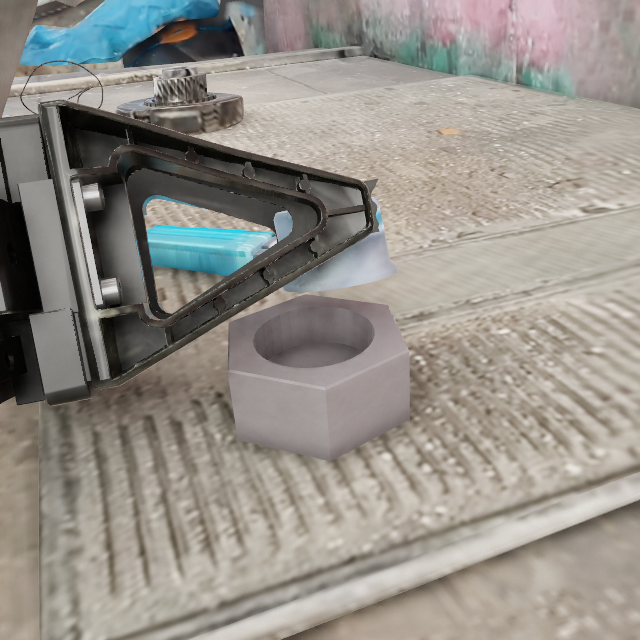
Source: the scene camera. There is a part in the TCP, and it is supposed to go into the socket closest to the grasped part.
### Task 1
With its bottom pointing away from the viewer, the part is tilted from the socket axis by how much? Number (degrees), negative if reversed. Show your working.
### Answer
If it were straight, the part would be seen about 66° from end-on
It's seen about 82° from end-on
Its tail end leans 82 - 66 = 16° away from the viewer, so its bottom points toward the viewer
Answer: -16

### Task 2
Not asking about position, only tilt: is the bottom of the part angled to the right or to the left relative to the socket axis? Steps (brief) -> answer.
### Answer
Bottom at (340, 279)
10 mm back along its center line: (335, 244)
If it were straight, that would be at (338, 246)
The difference has a component of 3.3 px to the left
At about 3.58 px/mm, that's 3.3 / 3.58 = 0.9 mm
Its tail end leans asin(0.9 / 10) = 5° that way, so its bottom points to the right
Answer: right

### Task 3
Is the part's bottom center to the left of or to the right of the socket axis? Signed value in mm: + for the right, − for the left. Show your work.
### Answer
Bottom at (340, 279), socket at (313, 334)
Gap along the axis ≈ 13.6 mm
Pushed straight in, it lands at (343, 321)
Its miss has a component of 30.0 px to the right
Scale that way ≈ 3.46 px/mm
Offset = 30.0 / 3.46 = 8.7 mm
Answer: 8.7

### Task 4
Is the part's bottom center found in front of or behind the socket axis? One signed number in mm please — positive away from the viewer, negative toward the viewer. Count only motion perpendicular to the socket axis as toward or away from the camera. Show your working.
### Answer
Bottom at (340, 279), socket at (313, 334)
Gap along the axis ≈ 13.6 mm
Pushed straight in, it lands at (343, 321)
Its miss has a component of 11.0 px away from the viewer
Scale that way ≈ 1.63 px/mm
Offset = 11.0 / 1.63 = 6.7 mm
Answer: 6.7
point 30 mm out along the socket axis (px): (305, 235)
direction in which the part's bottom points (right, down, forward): [0.16, 0.97, 0.19]
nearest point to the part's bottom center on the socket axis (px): (310, 291)
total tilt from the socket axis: 17°
